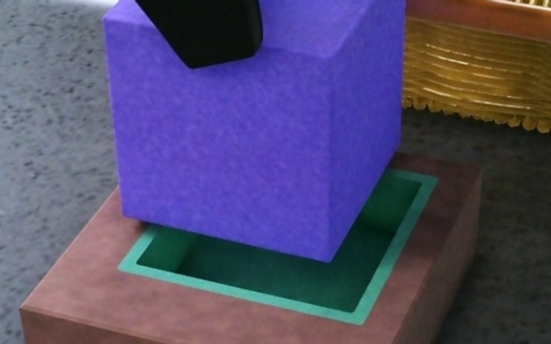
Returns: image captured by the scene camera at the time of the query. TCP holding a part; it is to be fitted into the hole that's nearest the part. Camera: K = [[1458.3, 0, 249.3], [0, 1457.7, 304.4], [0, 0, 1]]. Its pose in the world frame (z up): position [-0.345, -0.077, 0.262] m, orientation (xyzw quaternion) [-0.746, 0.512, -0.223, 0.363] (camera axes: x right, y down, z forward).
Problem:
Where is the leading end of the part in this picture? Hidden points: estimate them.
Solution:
[265, 179]
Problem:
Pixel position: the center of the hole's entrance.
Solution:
[283, 221]
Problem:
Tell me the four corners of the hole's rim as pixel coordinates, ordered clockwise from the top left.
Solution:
[223, 143], [423, 181], [353, 313], [134, 264]
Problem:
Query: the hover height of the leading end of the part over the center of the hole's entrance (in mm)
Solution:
3.6
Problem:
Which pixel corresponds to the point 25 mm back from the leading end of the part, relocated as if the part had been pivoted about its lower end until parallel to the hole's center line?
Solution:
[262, 101]
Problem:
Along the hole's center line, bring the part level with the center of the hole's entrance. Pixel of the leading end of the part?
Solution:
[265, 190]
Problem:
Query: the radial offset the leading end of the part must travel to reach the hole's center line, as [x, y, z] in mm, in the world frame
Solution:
[-12.0, -9.9, 0.0]
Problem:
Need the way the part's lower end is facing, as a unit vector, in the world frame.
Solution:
[-0.01, 0.01, -1.00]
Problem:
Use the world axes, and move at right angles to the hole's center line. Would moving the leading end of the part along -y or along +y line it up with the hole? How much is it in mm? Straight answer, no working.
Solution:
9.9 mm -y
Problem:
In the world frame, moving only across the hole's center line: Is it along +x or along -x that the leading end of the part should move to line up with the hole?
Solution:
-x
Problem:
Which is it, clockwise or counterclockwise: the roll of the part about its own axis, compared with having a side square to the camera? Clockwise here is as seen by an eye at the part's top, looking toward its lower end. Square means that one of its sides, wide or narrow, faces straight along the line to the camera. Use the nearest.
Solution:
Clockwise
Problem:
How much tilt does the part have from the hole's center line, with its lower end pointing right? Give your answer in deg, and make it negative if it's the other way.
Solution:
-1
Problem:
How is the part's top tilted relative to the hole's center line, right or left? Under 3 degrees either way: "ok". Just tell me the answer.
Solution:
ok
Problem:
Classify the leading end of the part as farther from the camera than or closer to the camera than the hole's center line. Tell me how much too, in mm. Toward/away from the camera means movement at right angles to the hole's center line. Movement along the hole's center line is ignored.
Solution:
14.9 mm farther
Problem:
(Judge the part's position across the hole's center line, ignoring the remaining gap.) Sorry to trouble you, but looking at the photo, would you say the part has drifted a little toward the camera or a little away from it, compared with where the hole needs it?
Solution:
away
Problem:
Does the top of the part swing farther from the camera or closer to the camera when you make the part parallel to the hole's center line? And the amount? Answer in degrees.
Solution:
0 degrees
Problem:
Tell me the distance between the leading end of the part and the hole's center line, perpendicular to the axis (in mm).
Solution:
15.6
